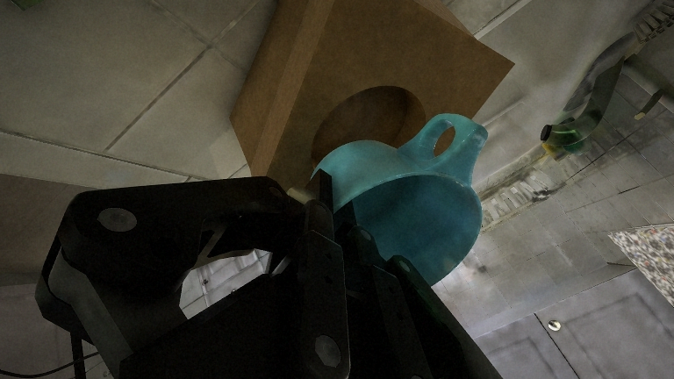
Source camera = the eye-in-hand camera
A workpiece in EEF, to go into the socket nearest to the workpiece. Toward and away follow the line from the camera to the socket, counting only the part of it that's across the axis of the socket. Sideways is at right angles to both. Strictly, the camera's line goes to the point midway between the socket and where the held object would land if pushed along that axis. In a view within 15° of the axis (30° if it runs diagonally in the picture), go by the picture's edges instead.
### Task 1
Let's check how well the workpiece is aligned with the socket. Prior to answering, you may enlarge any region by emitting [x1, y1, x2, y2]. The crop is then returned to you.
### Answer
[160, 0, 500, 340]
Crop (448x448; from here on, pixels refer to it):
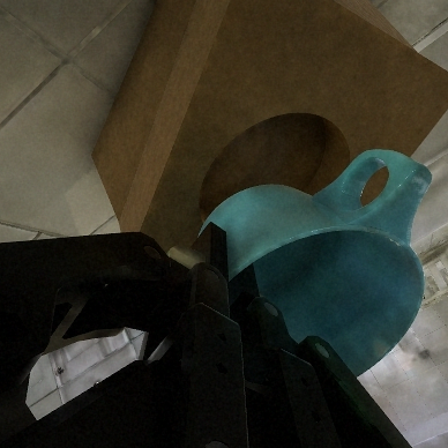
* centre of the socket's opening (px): (277, 190)
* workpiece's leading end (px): (259, 241)
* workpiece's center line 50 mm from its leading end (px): (295, 309)
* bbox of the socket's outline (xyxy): [199, 112, 349, 249]
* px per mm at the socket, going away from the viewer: 1.4
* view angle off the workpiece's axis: 40.3°
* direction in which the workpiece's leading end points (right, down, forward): [-0.25, -0.59, 0.77]
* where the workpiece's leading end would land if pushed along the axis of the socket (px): (253, 229)

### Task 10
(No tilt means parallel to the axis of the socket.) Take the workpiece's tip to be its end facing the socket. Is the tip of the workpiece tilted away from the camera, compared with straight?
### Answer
Yes

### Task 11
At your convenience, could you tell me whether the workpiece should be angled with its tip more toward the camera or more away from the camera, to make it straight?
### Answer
Toward

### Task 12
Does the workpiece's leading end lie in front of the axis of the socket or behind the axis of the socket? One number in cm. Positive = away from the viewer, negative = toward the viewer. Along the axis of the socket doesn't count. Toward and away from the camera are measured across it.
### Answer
1.53
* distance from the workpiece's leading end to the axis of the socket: 2.58 cm
